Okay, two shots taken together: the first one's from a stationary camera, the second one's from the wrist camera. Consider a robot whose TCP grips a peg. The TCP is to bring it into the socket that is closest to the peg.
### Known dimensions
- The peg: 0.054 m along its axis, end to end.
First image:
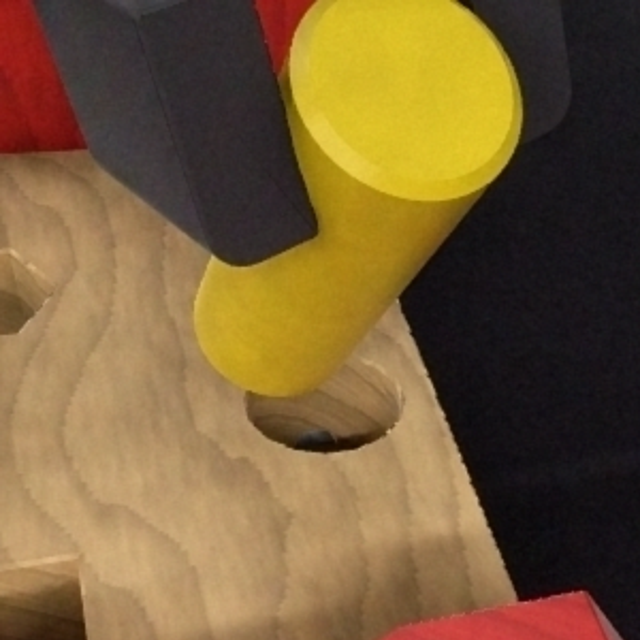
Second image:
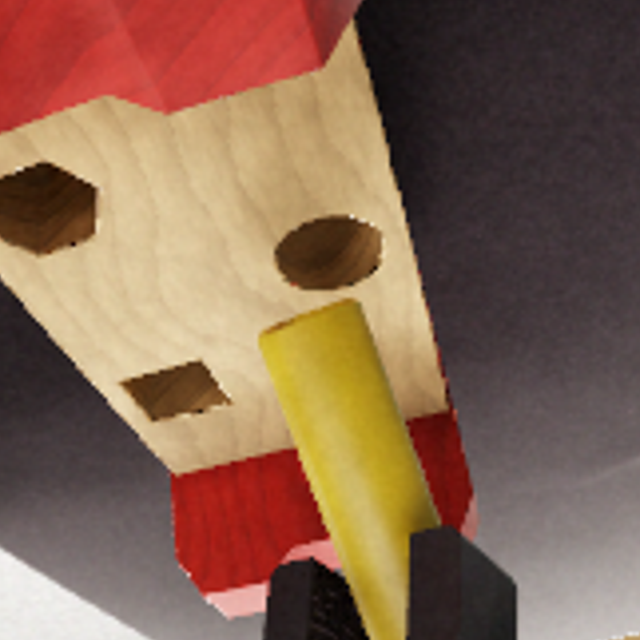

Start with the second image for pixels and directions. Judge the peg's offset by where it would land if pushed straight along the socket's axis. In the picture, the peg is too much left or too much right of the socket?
Too much left
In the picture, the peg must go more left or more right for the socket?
More right
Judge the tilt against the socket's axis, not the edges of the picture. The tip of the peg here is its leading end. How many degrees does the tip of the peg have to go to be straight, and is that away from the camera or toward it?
35.1°, away from the camera
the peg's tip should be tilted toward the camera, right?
no
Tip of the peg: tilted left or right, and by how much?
Left by 10.5°
